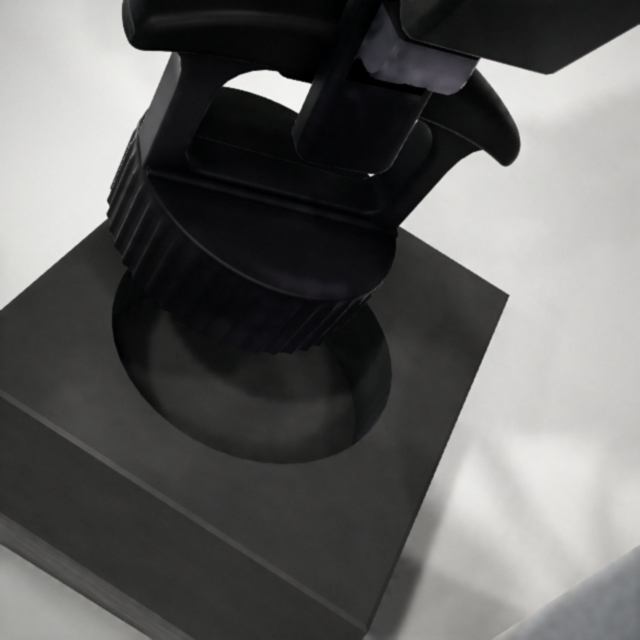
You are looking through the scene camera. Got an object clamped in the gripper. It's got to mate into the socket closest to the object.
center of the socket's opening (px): (259, 334)
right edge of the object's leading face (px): (348, 312)
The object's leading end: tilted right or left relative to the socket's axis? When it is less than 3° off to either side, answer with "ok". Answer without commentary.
left
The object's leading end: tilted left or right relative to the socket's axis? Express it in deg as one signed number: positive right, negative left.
-8
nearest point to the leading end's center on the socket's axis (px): (269, 313)
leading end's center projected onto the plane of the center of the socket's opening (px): (227, 266)
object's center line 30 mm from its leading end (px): (291, 161)
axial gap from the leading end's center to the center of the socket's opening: 8.5 mm
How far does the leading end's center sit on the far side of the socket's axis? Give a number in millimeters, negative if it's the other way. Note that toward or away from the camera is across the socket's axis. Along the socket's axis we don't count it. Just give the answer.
17.1
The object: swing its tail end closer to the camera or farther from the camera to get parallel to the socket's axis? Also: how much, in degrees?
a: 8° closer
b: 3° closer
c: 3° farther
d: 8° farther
b
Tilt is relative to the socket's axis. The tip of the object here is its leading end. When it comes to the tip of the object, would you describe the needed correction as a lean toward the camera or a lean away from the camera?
Away
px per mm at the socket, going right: 4.0
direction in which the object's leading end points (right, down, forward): [-0.49, 0.58, 0.65]
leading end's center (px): (236, 245)
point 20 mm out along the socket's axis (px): (285, 283)
